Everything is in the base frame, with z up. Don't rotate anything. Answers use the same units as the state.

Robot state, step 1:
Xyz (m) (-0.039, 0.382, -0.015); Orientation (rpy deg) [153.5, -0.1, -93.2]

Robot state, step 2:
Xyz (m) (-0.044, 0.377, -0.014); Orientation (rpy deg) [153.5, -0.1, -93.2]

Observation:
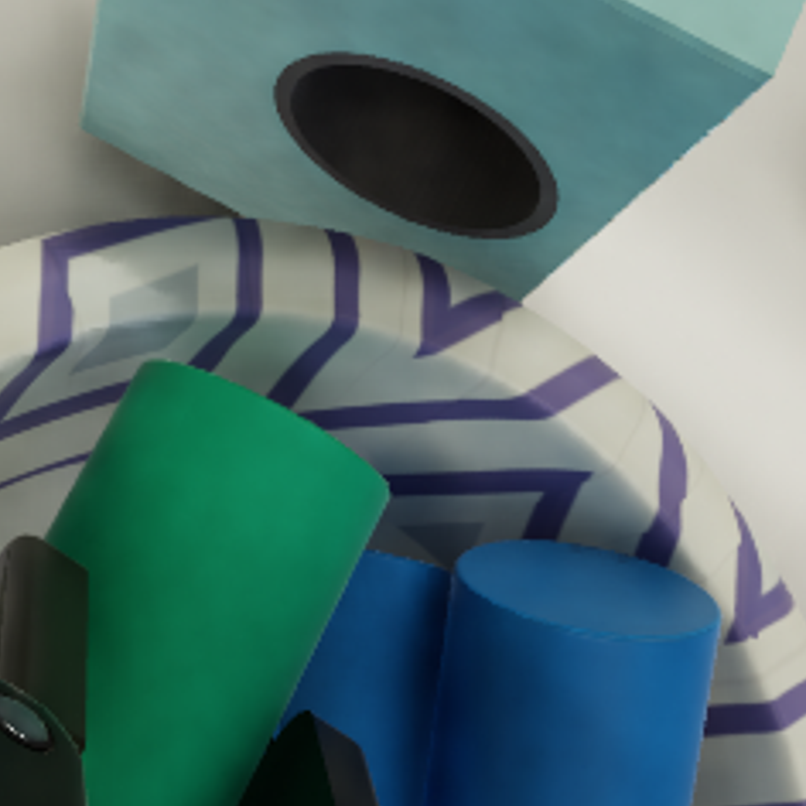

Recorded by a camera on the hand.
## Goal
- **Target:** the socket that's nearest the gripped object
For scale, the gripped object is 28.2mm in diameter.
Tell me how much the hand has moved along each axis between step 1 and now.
(-0.005, -0.005, 0.001)
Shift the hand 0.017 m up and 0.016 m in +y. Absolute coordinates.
(-0.044, 0.393, 0.003)
